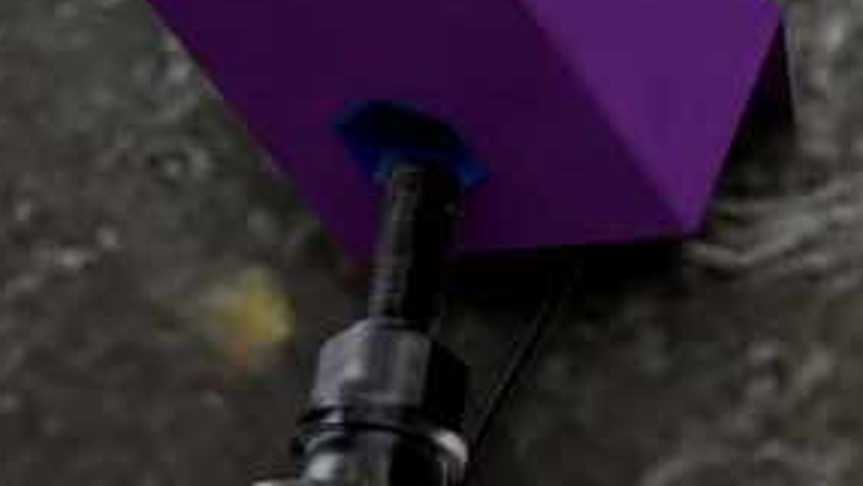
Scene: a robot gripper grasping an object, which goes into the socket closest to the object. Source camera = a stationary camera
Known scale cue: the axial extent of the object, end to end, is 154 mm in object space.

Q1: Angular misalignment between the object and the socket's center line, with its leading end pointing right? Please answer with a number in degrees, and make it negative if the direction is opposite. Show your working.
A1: Leading end at (426, 174)
30 mm back along its center line: (377, 456)
If it were straight, that would be at (312, 419)
The difference has a component of 75.6 px right
At about 10.81 px/mm, that's 75.6 / 10.81 = 7.0 mm
Its rear end leans asin(7.0 / 30) = 13° that way, so its leading end points left
So: -13
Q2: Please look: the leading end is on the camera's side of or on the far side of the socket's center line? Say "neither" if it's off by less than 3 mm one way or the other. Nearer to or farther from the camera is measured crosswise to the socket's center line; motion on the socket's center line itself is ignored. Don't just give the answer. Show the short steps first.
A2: Leading end at (426, 174), socket at (409, 152)
Gap along the axis ≈ 2.1 mm
Pushed straight in, it lands at (434, 158)
Its miss has a component of 5.1 px towards the camera
Scale that way ≈ 5.78 px/mm
Offset = 5.1 / 5.78 = 0.9 mm
So: neither
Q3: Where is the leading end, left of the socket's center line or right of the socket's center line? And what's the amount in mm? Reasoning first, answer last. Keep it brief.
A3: Leading end at (426, 174), socket at (409, 152)
Gap along the axis ≈ 2.1 mm
Pushed straight in, it lands at (434, 158)
Its miss has a component of 24.5 px right
Scale that way ≈ 10.24 px/mm
Offset = 24.5 / 10.24 = 2.4 mm
So: Right, 2.4 mm
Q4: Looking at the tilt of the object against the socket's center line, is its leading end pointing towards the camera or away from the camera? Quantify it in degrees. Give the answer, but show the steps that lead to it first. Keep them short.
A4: If it were straight, the object would be seen about 56° from end-on
It's seen about 62° from end-on
Its rear end leans 62 - 56 = 6° away from the camera, so its leading end points towards the camera
So: Towards, 6 degrees
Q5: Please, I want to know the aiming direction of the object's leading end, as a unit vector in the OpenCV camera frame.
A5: [0.14, -0.86, 0.50]
